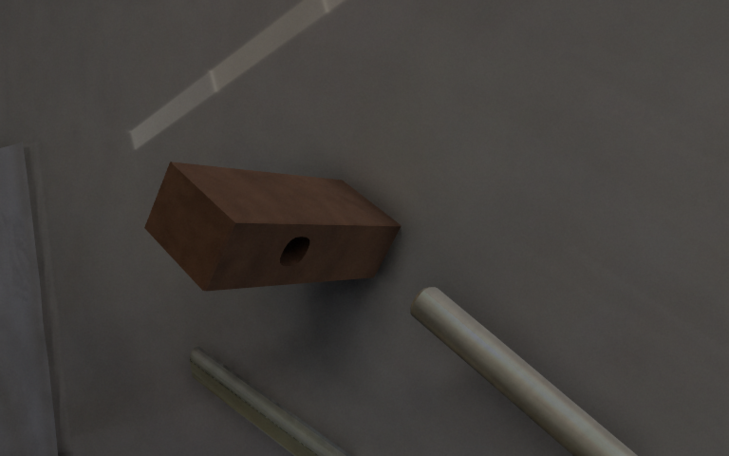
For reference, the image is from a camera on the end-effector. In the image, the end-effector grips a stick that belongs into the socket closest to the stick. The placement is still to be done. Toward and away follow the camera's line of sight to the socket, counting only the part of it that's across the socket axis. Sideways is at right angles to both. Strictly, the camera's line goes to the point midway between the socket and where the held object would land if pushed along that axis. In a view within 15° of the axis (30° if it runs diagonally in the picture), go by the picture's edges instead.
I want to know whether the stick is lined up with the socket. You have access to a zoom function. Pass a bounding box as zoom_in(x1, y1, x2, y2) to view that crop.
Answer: zoom_in(170, 60, 550, 440)
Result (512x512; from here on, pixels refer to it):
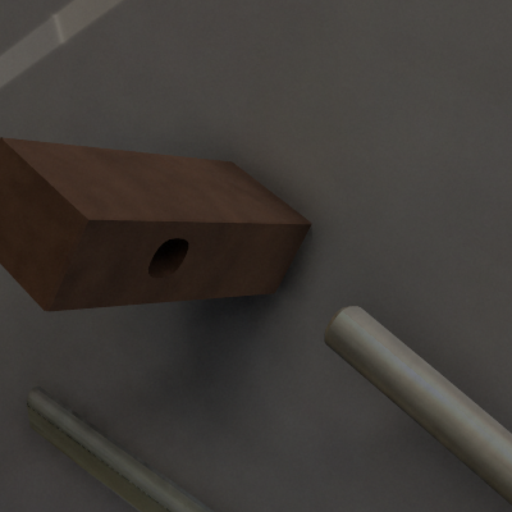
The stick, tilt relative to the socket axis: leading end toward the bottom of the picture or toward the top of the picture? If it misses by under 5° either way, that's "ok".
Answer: ok
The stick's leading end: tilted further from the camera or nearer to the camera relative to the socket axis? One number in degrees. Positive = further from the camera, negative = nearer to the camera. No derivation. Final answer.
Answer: +1
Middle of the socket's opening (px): [168, 258]
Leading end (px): [339, 322]
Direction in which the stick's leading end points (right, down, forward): [-0.66, -0.53, 0.53]
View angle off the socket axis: 56°
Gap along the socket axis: 29 mm
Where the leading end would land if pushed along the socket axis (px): [206, 212]
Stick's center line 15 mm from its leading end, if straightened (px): [420, 389]
